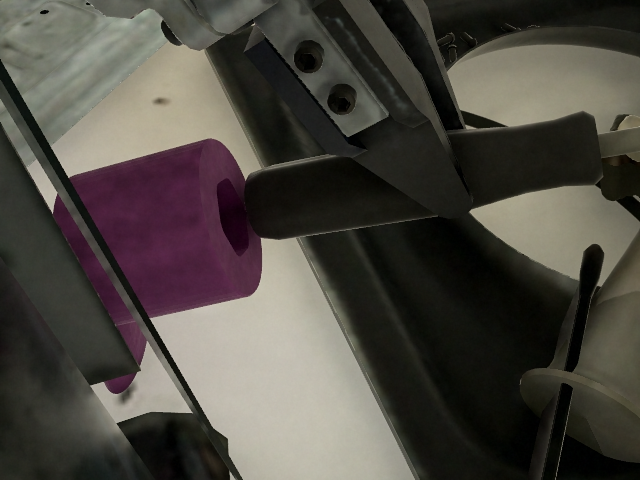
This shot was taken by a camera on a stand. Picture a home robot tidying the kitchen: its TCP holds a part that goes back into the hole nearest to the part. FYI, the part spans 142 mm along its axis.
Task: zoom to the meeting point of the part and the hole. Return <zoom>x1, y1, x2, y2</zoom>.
<zoom>160, 30, 500, 370</zoom>
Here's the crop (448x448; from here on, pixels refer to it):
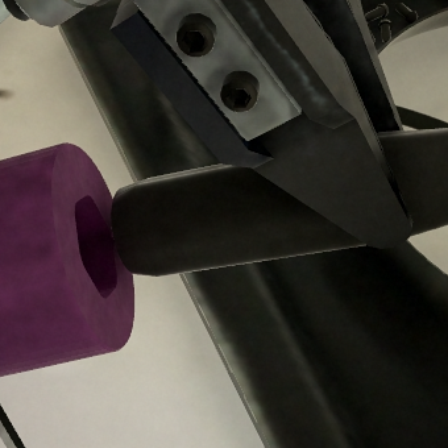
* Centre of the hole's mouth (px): (96, 246)
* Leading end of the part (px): (123, 232)
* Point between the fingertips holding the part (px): (400, 211)
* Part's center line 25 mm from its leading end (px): (250, 210)
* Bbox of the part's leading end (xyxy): [103, 188, 141, 275]
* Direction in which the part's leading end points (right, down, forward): [-0.93, 0.14, 0.33]
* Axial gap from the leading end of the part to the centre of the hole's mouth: 2.9 mm
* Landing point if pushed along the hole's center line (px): (109, 235)

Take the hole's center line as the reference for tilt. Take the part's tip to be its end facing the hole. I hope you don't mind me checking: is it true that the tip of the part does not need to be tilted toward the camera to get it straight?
No

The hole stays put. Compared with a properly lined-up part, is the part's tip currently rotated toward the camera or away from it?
The tip is rotated 7° away from the camera.

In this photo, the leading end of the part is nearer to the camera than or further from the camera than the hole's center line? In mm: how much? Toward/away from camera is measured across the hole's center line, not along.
8.5 mm further

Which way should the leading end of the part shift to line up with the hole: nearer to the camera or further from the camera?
Nearer

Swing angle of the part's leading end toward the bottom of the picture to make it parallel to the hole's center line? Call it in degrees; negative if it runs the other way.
4

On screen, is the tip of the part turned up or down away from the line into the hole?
up
